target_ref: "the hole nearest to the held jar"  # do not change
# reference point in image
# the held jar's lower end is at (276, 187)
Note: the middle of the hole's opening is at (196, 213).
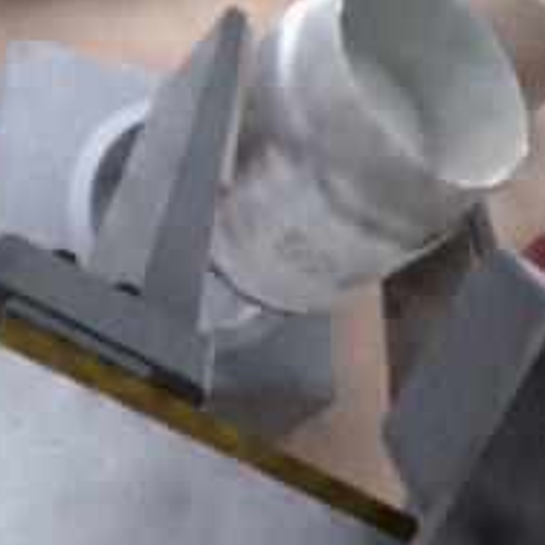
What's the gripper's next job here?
Tilt the held jar's back end 4° toward the top of the picture, pivoting on its leading end. Shift the held jar 8.3 mm toward the top of the picture and 10.8 mm to the far side. Then slide it straight in.

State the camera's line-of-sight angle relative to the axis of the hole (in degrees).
37°

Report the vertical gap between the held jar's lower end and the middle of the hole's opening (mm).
38.6 mm

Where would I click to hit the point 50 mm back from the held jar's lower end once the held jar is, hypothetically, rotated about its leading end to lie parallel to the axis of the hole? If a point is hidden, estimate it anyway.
(419, 52)

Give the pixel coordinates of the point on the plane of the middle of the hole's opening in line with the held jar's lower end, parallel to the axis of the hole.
(190, 269)

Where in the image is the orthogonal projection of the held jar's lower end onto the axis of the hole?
(278, 130)
